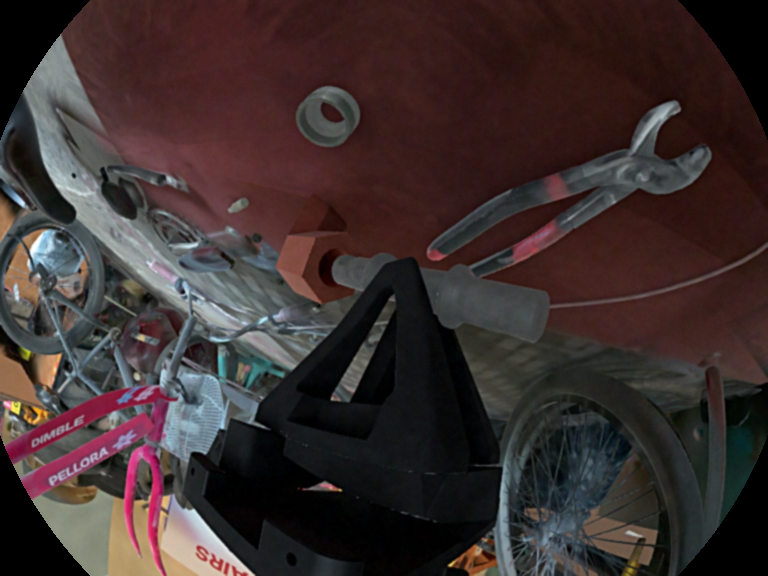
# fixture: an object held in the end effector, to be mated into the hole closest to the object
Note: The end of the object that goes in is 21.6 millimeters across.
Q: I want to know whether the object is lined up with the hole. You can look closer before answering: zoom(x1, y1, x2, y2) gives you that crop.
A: zoom(260, 130, 500, 370)
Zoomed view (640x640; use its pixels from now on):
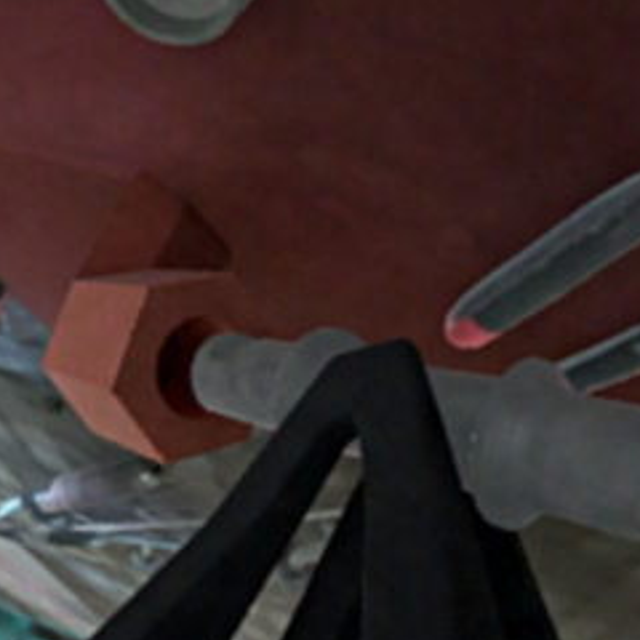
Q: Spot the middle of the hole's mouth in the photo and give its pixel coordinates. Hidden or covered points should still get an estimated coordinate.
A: (201,368)
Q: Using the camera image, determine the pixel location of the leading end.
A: (222,372)
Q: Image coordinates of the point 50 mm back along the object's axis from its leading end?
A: (406,415)
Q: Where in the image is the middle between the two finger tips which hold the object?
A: (403,383)
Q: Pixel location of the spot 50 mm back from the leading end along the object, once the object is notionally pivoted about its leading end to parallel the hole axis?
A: (405,415)
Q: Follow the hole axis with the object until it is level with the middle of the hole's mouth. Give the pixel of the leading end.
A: (167,359)
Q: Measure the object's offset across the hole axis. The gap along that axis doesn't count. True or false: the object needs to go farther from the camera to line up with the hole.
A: True
